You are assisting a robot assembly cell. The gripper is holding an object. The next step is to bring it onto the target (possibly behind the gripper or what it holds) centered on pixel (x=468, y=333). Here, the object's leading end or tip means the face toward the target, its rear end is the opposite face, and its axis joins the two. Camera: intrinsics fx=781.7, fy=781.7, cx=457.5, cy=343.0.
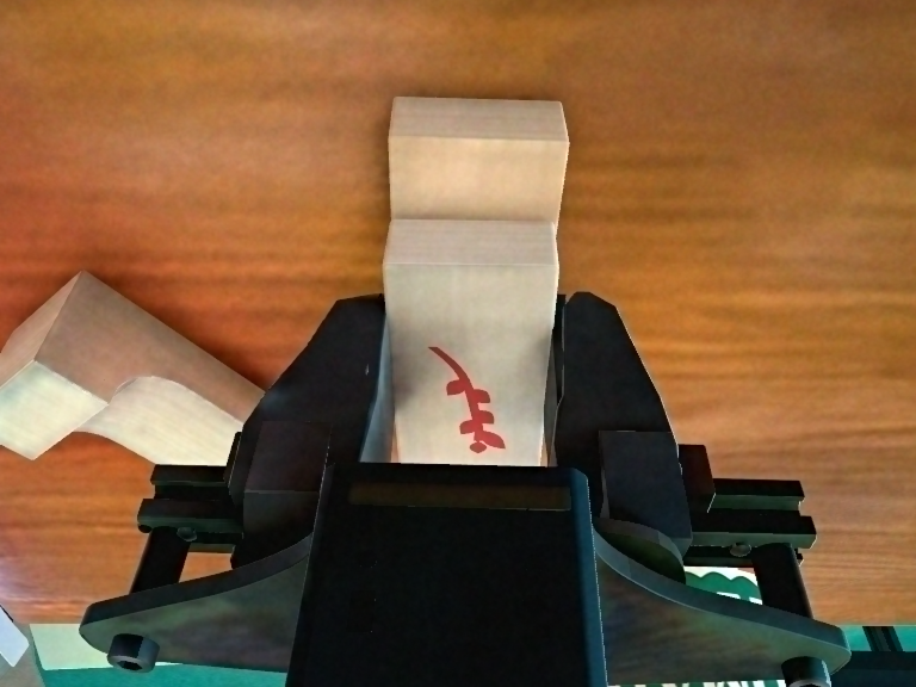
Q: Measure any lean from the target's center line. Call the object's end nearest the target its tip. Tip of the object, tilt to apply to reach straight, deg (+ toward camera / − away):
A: 3°
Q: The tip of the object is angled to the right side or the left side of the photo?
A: It is angled to the right side.
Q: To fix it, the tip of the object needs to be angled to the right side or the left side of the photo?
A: It needs to be angled to the left side.
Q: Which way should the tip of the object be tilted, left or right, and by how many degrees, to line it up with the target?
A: Left, 2 degrees
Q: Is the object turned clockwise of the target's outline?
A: No.
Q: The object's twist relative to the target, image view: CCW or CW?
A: CCW
